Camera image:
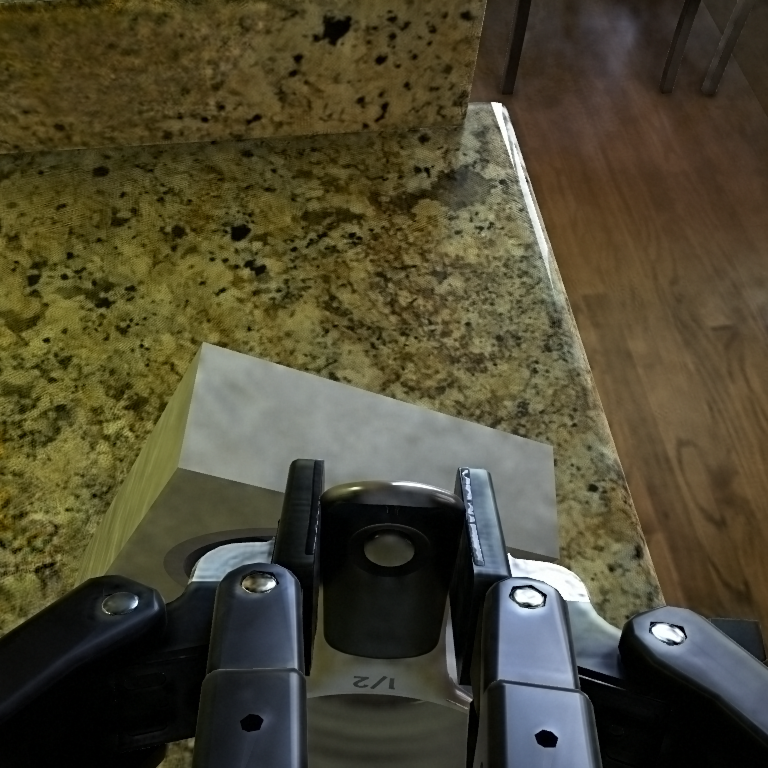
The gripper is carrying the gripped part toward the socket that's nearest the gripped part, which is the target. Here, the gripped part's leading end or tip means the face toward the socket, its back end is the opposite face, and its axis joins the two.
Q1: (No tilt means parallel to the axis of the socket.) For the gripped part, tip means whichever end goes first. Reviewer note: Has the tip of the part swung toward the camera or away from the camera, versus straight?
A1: The tip has swung 18° away from the camera.
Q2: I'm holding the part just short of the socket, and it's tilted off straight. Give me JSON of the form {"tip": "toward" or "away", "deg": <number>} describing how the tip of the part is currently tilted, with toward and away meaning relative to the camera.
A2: {"tip": "away", "deg": 18}
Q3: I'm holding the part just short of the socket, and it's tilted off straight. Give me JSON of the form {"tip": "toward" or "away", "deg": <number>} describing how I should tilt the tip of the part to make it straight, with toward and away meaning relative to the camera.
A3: {"tip": "toward", "deg": 18}
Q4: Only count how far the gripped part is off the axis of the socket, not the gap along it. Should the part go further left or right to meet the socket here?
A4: left
